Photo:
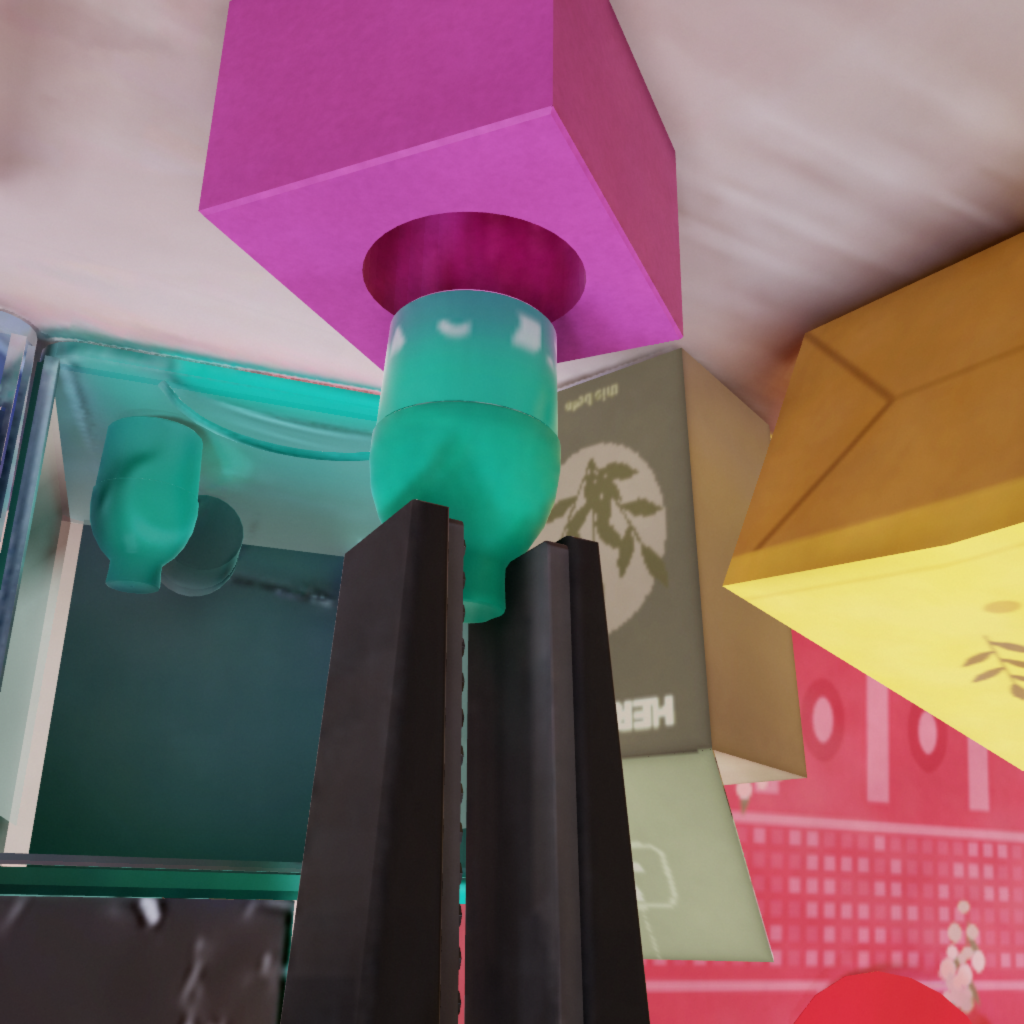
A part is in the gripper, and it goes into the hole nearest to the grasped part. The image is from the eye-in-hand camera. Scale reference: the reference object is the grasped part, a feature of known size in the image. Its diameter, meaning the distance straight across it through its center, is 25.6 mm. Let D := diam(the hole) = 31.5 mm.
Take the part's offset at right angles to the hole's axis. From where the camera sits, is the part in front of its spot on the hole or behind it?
behind
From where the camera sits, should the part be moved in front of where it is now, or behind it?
in front
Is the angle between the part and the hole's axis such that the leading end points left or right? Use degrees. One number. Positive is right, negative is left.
1
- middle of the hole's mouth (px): x=474, y=280
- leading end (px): x=473, y=331
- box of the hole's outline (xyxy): [362, 211, 586, 337]
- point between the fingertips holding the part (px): x=469, y=572
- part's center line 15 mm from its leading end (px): x=467, y=427
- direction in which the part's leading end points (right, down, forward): [0.04, -0.94, 0.35]
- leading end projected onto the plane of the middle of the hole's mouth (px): x=475, y=291
